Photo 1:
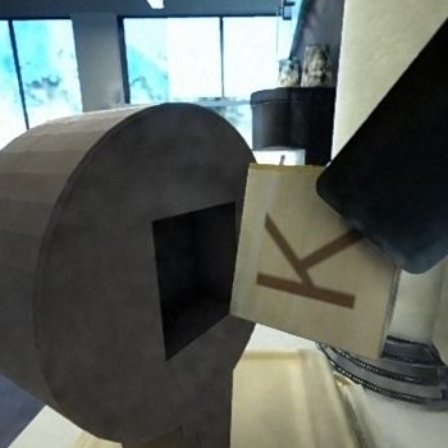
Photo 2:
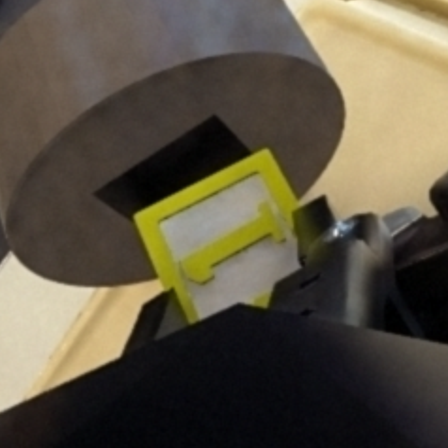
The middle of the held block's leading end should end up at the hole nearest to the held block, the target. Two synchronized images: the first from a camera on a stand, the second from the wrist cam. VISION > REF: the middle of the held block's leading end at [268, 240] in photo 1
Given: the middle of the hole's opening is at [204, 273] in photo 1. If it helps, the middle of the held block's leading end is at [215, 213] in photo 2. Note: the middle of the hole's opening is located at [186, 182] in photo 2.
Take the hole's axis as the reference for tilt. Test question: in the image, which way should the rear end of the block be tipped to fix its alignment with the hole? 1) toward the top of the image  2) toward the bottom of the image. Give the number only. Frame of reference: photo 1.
1

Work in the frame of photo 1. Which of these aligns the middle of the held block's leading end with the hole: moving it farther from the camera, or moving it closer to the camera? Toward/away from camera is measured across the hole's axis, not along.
closer

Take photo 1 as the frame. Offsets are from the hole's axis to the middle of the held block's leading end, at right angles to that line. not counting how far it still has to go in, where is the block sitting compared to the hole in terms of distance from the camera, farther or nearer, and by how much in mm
farther, 1 mm

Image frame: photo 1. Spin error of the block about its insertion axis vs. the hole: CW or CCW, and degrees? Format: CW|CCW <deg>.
CW 13

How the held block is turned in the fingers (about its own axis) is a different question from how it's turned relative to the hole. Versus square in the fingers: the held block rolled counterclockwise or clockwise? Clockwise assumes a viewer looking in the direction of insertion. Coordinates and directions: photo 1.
clockwise
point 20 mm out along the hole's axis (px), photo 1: [273, 288]
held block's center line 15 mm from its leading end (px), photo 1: [330, 251]
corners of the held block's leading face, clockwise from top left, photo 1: [248, 162], [298, 184], [282, 293], [228, 314]
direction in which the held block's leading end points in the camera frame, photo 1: [-0.87, -0.17, 0.47]
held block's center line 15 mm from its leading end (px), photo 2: [246, 277]
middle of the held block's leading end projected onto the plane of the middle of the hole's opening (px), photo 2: [187, 153]
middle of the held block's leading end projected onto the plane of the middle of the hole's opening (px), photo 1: [214, 232]

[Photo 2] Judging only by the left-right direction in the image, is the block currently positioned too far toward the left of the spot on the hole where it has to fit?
No

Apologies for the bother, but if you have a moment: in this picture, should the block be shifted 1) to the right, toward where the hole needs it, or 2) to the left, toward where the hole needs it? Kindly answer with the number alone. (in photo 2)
2
